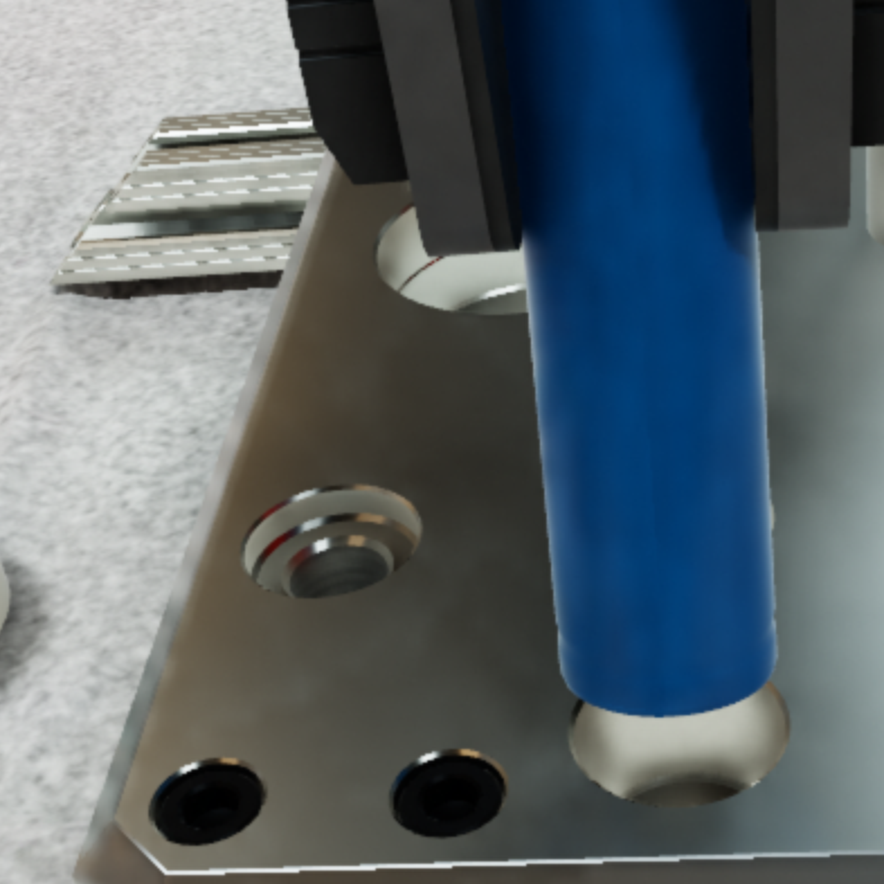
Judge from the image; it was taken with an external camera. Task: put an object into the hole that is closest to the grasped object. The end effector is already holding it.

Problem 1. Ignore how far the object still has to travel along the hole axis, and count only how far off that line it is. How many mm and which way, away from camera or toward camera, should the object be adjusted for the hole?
2.0 mm away from the camera.
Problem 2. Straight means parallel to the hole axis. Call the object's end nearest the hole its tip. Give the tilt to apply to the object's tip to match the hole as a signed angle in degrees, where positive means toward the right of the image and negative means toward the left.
+1.5°
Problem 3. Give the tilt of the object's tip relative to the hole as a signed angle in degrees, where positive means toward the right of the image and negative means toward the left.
-1.5°
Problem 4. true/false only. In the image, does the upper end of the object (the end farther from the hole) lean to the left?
false
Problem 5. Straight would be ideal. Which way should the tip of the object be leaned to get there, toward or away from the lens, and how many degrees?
Away from the lens, 14.7°
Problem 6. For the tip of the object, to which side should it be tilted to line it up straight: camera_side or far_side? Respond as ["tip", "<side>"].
["tip", "far_side"]
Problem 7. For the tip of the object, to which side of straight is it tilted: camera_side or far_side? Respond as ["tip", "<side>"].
["tip", "camera_side"]
